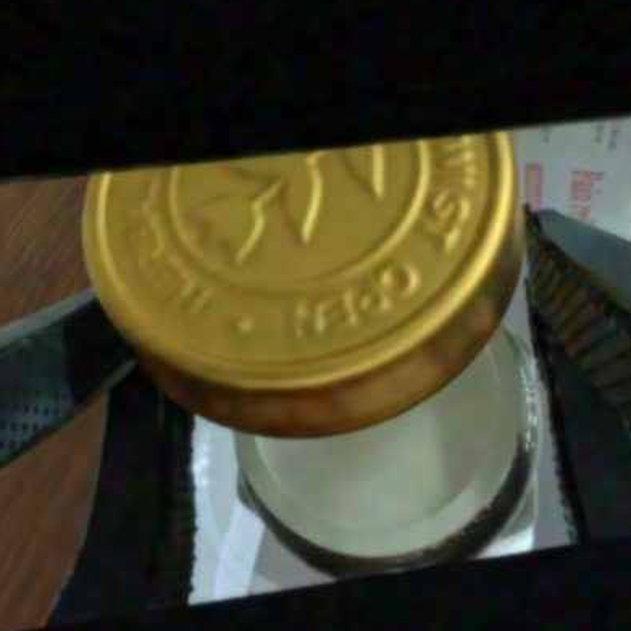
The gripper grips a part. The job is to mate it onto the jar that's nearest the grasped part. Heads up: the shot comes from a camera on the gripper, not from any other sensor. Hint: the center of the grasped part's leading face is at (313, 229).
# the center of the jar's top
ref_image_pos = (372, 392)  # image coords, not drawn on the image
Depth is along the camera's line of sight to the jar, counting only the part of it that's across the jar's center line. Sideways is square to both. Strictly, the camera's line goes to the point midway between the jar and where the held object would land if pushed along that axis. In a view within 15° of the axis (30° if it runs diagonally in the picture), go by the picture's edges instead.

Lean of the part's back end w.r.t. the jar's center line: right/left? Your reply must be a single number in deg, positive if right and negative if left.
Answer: 3
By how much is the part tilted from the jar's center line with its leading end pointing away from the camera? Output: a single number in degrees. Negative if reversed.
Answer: -6
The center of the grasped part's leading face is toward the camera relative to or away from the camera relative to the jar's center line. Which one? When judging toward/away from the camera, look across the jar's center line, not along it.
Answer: away
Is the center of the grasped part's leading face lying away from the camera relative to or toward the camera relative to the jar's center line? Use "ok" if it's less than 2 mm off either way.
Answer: away
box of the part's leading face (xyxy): [112, 70, 524, 441]
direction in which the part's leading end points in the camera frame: [0.16, 0.63, 0.76]
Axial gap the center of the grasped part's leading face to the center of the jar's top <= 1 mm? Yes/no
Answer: no
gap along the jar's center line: 31.5 mm
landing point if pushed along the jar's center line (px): (360, 330)
